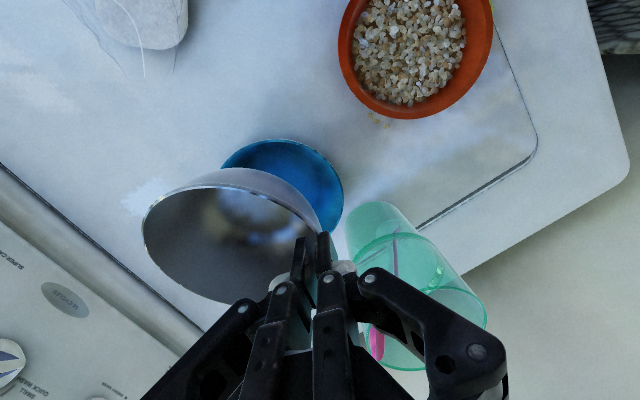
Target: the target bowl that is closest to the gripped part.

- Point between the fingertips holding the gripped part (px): [318, 246]
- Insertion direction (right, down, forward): [-0.08, -0.38, 0.92]
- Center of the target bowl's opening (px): [279, 202]
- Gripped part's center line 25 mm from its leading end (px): [247, 231]
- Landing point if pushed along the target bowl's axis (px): [259, 195]
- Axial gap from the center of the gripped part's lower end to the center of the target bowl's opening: 26.0 mm
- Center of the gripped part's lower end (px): [256, 208]
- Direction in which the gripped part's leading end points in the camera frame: [0.09, -0.62, 0.78]

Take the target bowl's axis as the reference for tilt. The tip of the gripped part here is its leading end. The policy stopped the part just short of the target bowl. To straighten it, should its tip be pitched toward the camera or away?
Its tip should be pitched away from the camera.

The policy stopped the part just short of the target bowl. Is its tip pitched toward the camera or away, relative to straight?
Its tip is pitched toward the camera.

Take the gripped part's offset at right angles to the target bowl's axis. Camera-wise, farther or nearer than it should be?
Nearer

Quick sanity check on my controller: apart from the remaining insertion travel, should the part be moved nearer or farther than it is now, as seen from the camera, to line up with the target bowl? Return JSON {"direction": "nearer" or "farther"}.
{"direction": "farther"}
